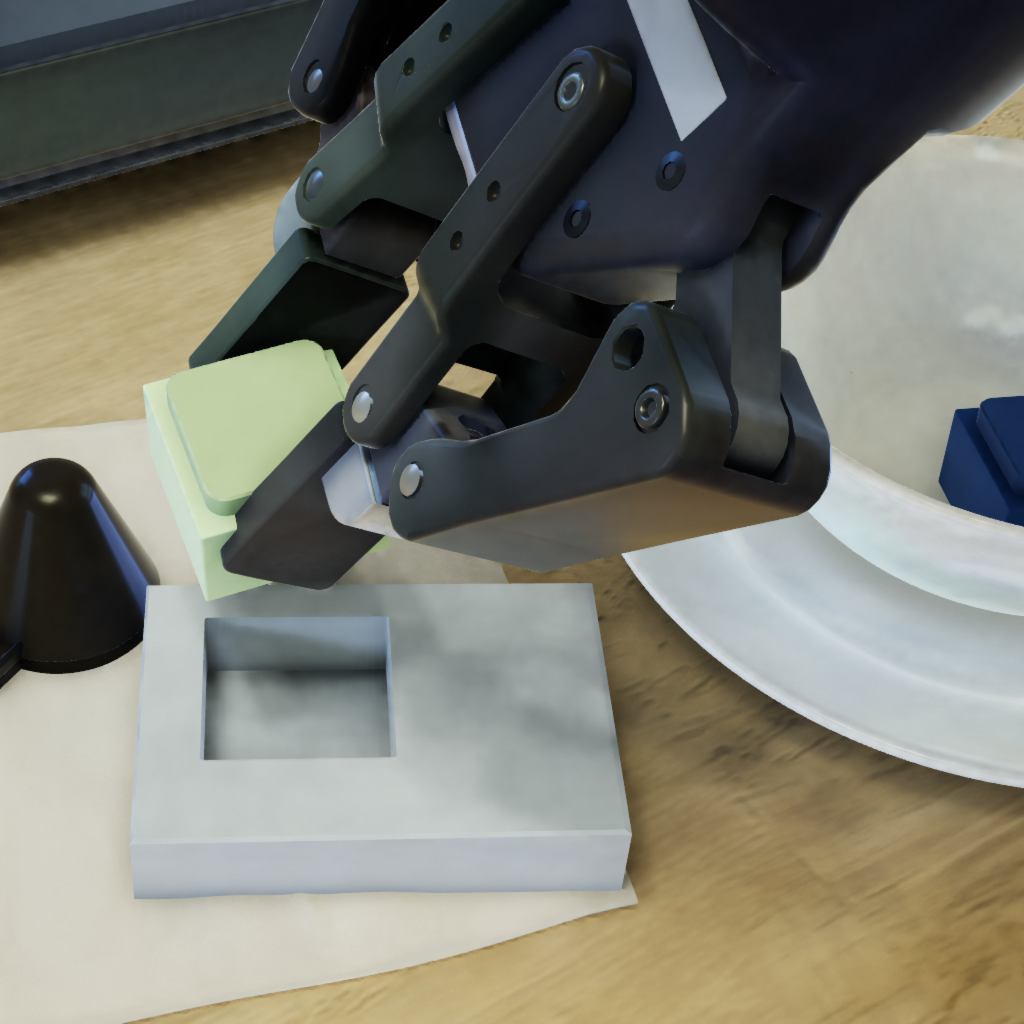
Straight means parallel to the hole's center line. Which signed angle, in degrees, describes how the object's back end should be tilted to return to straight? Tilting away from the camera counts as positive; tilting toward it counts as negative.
+13°
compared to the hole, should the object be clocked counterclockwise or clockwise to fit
clockwise
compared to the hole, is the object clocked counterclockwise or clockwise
counterclockwise
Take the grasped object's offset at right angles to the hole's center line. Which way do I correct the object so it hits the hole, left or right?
right
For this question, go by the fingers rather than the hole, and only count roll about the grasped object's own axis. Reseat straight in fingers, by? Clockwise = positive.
+9°
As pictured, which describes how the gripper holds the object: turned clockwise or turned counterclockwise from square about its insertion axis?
It's held turned counterclockwise from square.
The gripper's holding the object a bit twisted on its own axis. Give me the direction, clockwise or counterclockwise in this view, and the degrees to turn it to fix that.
Clockwise, 9°
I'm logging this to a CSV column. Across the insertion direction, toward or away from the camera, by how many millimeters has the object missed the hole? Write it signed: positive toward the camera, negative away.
-13.5
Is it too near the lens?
No
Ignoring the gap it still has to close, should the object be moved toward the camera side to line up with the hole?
Yes
